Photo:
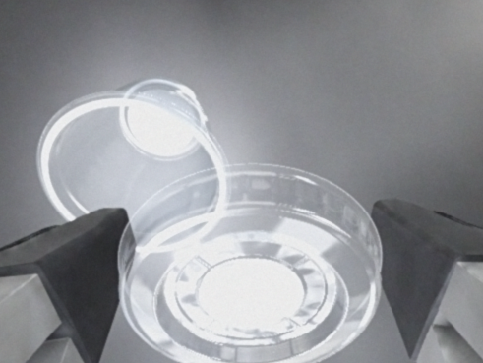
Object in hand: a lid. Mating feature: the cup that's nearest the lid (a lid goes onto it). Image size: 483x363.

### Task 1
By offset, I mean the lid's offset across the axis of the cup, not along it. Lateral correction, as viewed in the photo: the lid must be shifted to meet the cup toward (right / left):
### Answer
Left
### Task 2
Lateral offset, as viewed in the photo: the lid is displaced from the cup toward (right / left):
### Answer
Right
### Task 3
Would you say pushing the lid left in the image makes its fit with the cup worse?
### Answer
No
